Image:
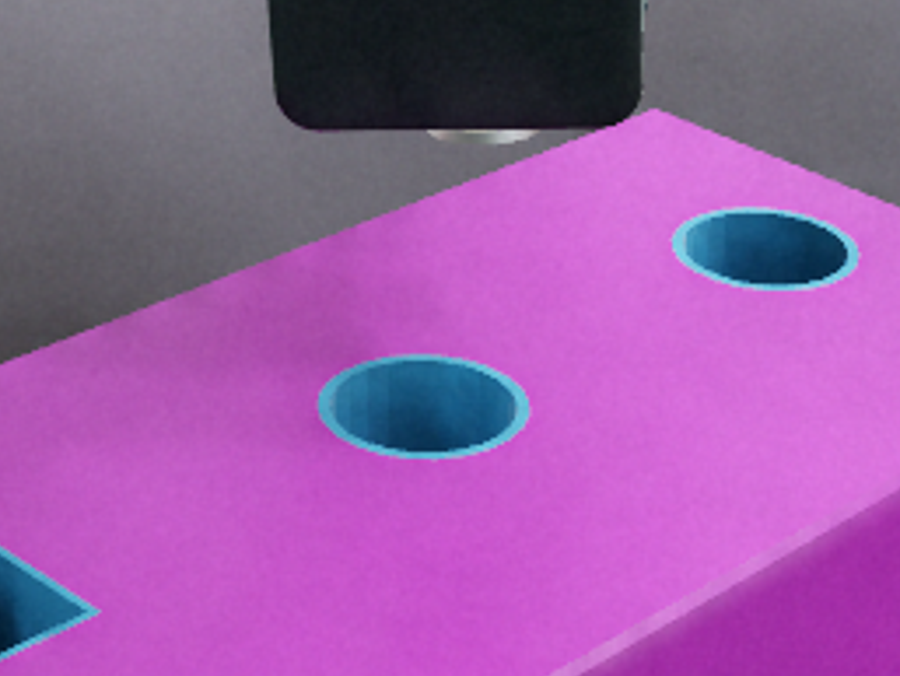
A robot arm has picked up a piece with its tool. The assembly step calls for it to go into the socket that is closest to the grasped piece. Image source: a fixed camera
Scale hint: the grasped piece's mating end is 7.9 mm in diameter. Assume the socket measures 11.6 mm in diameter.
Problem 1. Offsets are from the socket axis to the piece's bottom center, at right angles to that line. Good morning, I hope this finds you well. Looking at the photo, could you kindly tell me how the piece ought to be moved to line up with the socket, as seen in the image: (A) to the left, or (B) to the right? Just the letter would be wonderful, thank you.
A

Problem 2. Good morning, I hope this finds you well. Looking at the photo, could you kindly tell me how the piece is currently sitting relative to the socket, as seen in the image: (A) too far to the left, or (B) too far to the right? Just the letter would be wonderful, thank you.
B

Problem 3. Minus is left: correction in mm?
-3 mm

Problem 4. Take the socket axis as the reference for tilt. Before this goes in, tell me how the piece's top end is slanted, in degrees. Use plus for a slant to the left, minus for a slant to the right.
+5°

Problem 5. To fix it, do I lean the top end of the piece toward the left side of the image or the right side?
Right side

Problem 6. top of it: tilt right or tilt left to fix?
right

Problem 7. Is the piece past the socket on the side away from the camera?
Yes

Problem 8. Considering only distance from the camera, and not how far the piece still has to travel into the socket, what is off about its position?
It is too far from the camera

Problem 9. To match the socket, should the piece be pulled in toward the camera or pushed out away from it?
Pulled in
